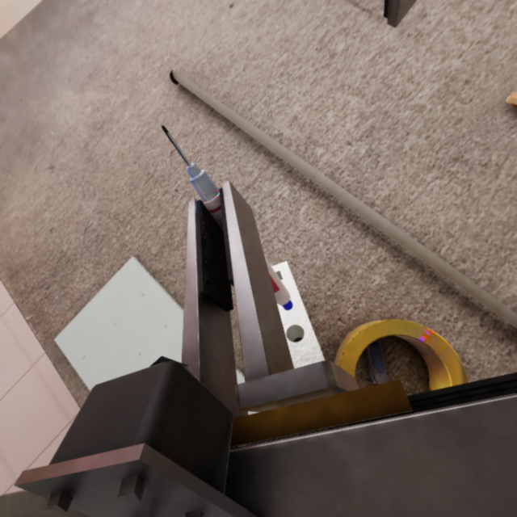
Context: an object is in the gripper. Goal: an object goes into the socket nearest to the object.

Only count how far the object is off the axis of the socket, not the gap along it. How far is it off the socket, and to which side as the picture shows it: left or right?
3 mm to the right
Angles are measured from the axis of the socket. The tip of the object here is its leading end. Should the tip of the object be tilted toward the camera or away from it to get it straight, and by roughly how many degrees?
Away from the camera, 16°
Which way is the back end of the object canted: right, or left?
It's canted left.
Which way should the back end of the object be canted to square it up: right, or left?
It should be canted right.
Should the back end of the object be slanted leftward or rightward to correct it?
It should be slanted rightward.
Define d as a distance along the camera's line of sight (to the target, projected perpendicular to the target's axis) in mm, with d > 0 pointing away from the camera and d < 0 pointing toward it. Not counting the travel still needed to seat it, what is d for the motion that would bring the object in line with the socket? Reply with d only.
-2
